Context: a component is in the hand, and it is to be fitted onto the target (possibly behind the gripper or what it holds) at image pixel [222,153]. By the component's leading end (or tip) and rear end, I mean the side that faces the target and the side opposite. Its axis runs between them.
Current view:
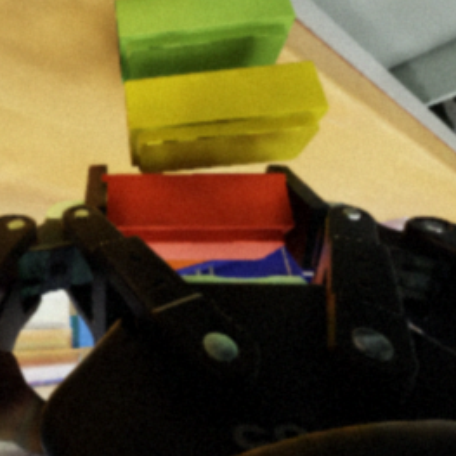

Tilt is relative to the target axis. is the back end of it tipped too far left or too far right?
left
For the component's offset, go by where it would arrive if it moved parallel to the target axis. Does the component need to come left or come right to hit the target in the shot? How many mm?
Right, 16 mm
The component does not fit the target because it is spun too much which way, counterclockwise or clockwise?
clockwise
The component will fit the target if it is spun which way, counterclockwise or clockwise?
counterclockwise
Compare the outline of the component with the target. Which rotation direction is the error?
Clockwise
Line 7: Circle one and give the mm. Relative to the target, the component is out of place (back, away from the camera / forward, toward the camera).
Back, away from the camera, 15 mm
